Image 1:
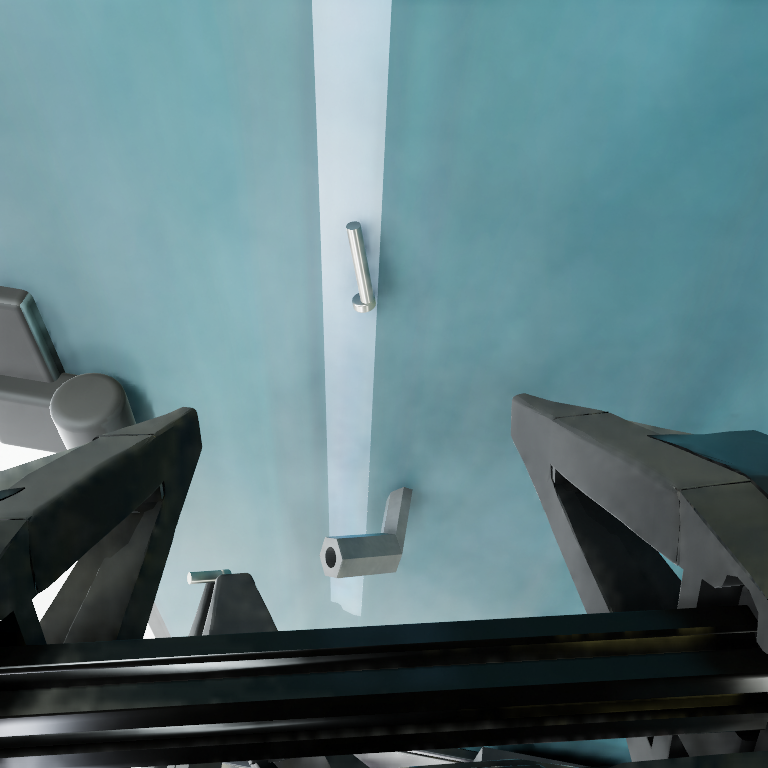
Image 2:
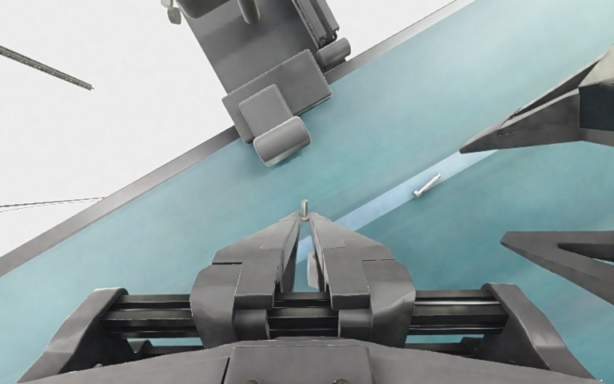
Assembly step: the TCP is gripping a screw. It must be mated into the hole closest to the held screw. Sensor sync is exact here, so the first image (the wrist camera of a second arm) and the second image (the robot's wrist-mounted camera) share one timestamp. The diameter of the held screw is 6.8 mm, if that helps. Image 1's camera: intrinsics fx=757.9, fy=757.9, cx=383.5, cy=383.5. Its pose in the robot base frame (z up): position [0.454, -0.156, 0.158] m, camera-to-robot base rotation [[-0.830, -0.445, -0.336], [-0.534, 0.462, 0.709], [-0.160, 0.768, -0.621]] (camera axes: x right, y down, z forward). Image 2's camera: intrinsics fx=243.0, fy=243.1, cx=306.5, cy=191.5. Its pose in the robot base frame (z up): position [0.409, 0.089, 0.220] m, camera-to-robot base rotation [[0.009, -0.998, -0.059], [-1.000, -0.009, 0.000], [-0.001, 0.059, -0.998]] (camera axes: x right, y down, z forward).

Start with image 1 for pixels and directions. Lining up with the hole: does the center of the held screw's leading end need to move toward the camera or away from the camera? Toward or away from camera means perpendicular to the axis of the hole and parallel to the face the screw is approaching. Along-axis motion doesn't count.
toward
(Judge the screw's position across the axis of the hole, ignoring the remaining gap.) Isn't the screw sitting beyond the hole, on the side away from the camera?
Yes
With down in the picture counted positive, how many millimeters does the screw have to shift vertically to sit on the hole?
-4 mm
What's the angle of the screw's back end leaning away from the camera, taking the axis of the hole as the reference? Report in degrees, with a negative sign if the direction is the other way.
1.5
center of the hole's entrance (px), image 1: (330, 557)
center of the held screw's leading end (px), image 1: (229, 579)
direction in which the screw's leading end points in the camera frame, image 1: [0.83, 0.07, 0.55]
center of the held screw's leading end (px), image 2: (305, 219)
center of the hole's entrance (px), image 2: (317, 256)
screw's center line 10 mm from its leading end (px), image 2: (304, 207)
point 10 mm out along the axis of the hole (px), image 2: (318, 246)
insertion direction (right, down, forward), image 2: [-0.01, 0.87, 0.50]
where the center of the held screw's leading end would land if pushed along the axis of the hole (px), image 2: (304, 258)
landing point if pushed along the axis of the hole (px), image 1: (319, 570)
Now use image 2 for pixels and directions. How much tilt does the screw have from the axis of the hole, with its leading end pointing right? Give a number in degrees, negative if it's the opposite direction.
1.3
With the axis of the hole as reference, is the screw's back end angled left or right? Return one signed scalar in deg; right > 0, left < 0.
-1.3
